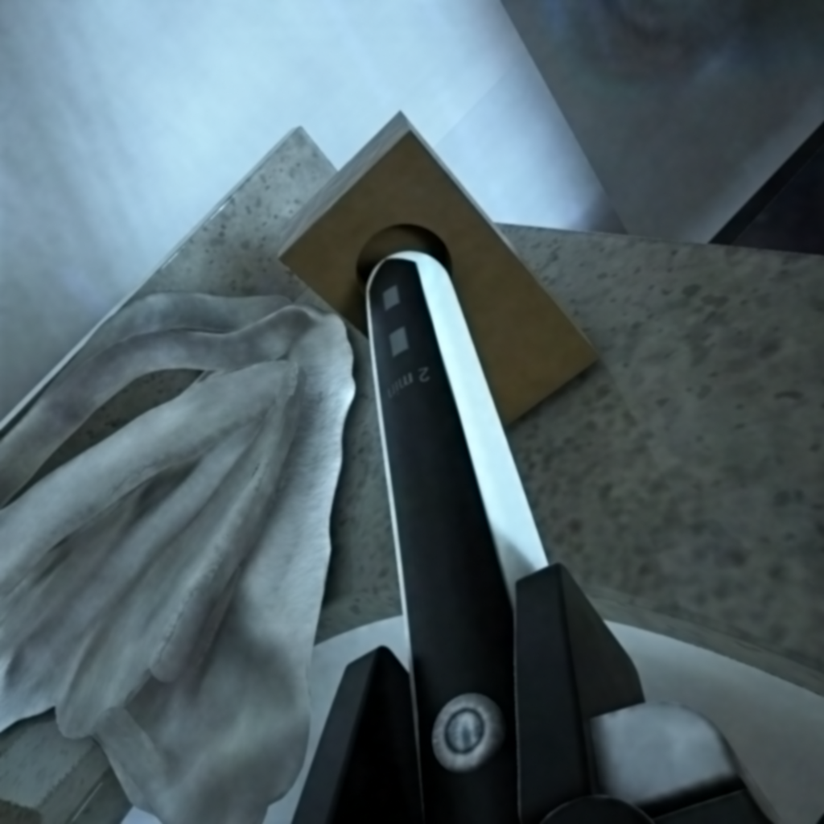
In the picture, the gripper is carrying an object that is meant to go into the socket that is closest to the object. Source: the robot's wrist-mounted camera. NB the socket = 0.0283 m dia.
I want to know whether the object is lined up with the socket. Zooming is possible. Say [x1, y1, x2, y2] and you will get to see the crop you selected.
[270, 120, 630, 480]
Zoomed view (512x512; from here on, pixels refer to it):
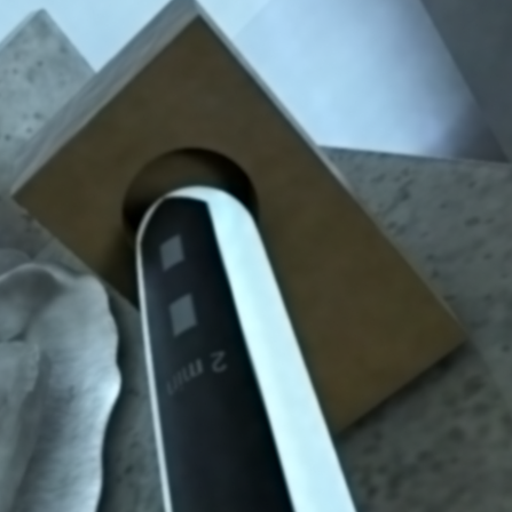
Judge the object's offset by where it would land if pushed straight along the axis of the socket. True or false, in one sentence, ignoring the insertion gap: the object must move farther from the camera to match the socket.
False, it must not move farther from the camera.
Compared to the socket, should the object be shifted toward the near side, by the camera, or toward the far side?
Toward the near side, 2 mm.
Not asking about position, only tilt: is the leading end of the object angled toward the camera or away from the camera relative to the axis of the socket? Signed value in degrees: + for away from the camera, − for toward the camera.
-5
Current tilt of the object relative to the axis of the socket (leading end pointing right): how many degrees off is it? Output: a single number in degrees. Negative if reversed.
1
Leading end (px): (195, 237)
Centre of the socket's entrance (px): (191, 215)
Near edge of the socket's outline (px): (173, 149)
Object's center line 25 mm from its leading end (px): (211, 308)
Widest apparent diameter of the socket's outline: 138 px
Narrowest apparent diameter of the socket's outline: 129 px
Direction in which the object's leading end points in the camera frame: [-0.11, -0.65, 0.75]
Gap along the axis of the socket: 7 mm
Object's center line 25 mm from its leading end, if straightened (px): (212, 297)
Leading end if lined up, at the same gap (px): (194, 229)
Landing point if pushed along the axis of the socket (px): (192, 222)
